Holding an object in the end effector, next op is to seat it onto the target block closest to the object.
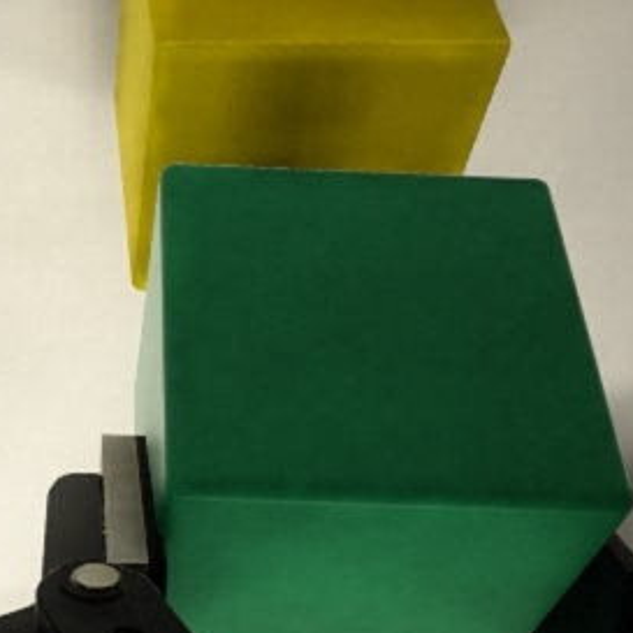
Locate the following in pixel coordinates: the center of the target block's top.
(304, 182)

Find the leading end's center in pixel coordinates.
(318, 293)

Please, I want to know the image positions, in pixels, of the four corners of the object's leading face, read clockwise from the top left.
(161, 156), (551, 172), (440, 400), (133, 388)

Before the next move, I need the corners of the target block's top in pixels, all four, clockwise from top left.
(154, 42), (518, 41), (422, 292), (131, 296)

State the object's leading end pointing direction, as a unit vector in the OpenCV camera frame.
[0.02, -0.83, 0.55]

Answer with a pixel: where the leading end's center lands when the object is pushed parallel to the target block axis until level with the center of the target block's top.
(298, 204)

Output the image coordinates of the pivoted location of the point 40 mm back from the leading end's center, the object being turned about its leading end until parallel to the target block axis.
(369, 530)

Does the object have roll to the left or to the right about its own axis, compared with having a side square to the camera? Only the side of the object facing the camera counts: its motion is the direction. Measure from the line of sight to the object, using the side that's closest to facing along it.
right

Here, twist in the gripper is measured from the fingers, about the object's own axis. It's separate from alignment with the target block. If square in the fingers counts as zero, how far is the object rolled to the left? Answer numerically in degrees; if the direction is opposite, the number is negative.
-1

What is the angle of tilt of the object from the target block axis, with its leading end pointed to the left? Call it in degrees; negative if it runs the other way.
-4

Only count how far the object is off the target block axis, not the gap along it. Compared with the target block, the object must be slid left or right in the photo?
Right

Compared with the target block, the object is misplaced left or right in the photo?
Left

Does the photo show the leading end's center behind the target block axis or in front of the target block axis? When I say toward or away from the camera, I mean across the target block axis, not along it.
behind

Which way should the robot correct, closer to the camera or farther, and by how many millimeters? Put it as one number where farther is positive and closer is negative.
-4 mm
